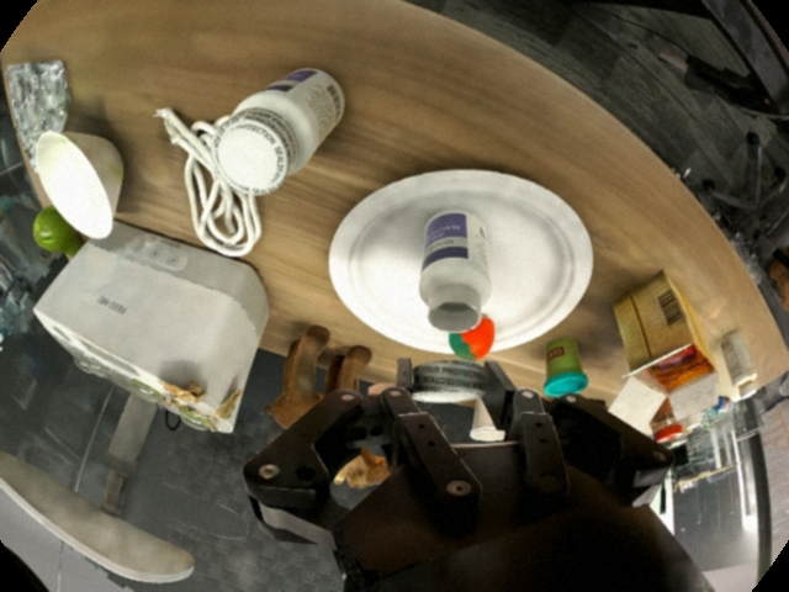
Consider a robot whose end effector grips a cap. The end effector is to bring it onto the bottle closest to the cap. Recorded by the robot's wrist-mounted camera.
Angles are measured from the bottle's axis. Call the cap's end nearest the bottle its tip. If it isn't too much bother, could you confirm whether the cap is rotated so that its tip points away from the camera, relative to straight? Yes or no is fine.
No
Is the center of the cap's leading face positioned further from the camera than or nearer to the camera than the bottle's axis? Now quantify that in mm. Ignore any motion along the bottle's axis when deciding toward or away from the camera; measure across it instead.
Nearer, 0.5 mm
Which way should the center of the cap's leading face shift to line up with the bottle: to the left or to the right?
Right
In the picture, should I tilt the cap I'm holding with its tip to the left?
No
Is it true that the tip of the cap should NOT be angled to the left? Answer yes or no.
yes
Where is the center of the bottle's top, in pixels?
(454, 318)
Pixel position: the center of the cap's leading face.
(447, 369)
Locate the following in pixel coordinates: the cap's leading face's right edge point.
(483, 367)
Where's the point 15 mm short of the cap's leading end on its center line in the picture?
(447, 396)
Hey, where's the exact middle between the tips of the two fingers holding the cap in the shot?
(446, 375)
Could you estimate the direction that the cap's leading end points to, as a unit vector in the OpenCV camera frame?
[0.03, -0.89, 0.46]
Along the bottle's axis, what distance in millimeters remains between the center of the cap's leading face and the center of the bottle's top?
33.8 mm
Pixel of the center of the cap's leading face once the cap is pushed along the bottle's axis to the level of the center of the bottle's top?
(449, 317)
